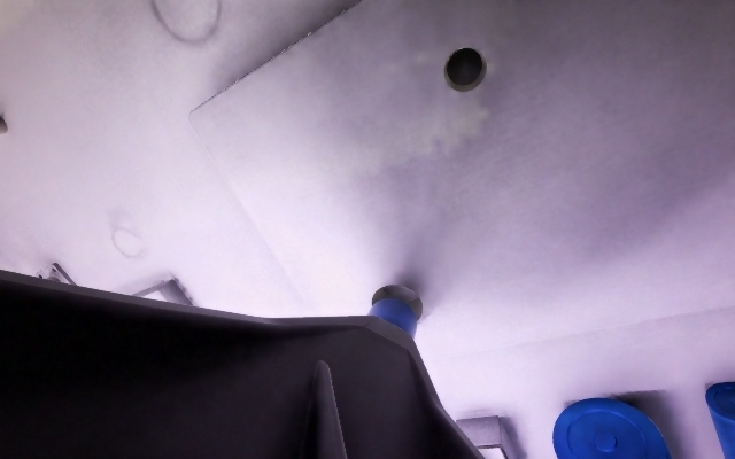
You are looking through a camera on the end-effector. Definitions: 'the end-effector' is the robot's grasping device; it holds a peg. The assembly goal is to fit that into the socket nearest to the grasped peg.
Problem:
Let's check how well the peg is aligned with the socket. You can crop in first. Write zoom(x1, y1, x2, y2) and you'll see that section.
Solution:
zoom(340, 250, 460, 370)
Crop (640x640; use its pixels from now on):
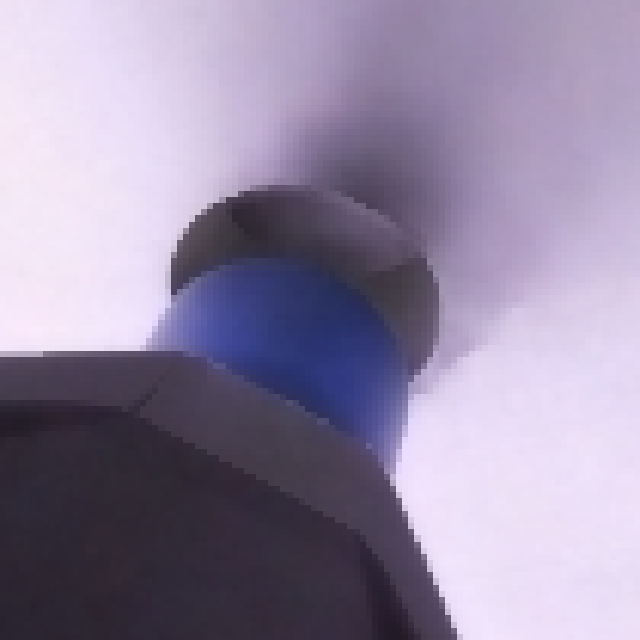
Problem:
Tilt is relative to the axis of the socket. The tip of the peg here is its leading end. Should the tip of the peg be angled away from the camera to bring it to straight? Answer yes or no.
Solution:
no
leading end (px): x=277, y=382
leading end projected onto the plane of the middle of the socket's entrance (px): x=291, y=325
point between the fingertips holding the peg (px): x=159, y=556
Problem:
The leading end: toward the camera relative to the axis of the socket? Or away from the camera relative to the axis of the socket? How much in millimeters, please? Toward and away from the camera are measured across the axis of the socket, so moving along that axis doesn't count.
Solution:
away, 1.9 mm
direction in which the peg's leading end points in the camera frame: [0.24, -0.18, 0.95]
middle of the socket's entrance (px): x=302, y=302
